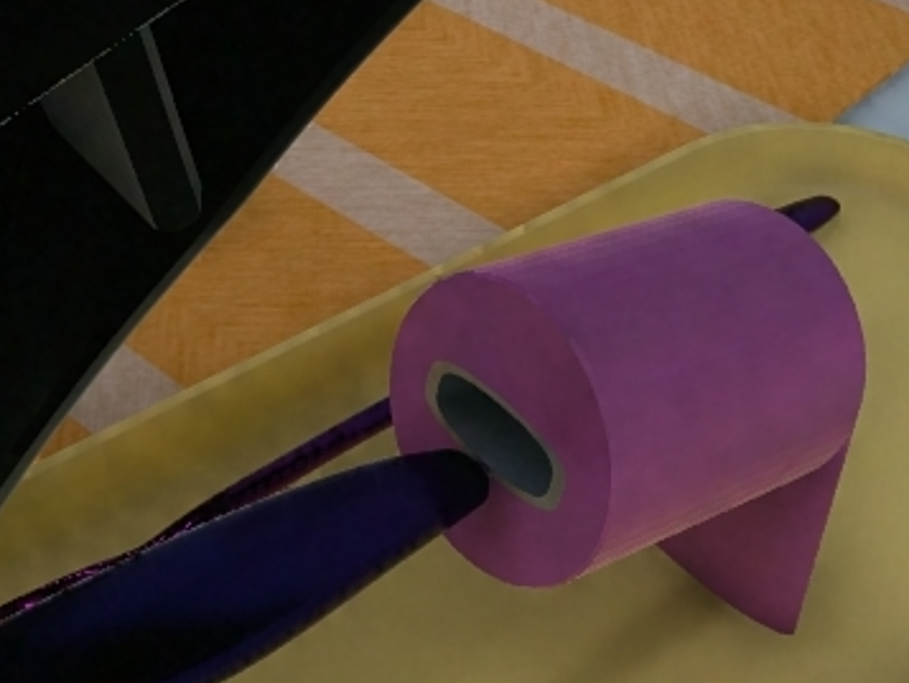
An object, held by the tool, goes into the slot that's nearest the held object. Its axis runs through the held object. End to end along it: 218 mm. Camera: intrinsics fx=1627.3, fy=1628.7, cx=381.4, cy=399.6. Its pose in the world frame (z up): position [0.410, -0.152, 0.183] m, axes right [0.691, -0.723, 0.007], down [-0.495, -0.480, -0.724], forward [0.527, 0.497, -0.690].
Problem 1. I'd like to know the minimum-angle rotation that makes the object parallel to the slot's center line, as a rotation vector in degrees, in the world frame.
[2, 9, 2]
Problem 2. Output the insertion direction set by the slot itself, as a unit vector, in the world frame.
[0.97, -0.15, -0.21]
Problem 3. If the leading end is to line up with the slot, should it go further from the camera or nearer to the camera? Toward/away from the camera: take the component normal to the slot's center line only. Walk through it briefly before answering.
Leading end at (481, 467), slot at (492, 433)
Gap along the axis ≈ 0.3 mm
Pushed straight in, it lands at (483, 466)
Its miss has a component of 19.9 px further from the camera
Scale that way ≈ 5.52 px/mm
Offset = 19.9 / 5.52 = 3.6 mm
Answer: nearer
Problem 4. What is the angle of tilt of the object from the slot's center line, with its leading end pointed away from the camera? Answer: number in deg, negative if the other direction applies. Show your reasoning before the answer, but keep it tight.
Leading end at (481, 467)
50 mm back along its center line: (88, 660)
If it were straight, that would be at (96, 613)
The difference has a component of 30.0 px further from the camera
At about 4.17 px/mm, that's 30.0 / 4.17 = 7.2 mm
Its rear end leans asin(7.2 / 50) = 8° that way, so its leading end points nearer to the camera
Answer: -8
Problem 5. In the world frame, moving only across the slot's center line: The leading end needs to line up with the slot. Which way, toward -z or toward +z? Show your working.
Move toward the bottom of the picture ≈ -3.1 mm, along [-0.25, -0.73, -0.64]
Move further from the camera ≈ -3.6 mm, along [-0.06, 0.67, -0.74]
z: -3.1 × -0.64 + -3.6 × -0.74 = 4.6 mm
Answer: +z
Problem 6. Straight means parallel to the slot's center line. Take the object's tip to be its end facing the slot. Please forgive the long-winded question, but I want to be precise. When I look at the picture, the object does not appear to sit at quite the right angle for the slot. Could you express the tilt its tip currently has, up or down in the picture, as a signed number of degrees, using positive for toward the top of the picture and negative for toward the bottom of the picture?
+5°
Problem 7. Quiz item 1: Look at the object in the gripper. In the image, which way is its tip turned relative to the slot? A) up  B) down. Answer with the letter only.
A
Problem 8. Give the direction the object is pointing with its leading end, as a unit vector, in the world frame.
[0.98, -0.18, -0.05]
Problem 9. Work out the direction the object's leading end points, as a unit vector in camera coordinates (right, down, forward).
[0.81, -0.36, 0.46]
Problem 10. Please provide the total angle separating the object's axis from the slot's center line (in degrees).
10°
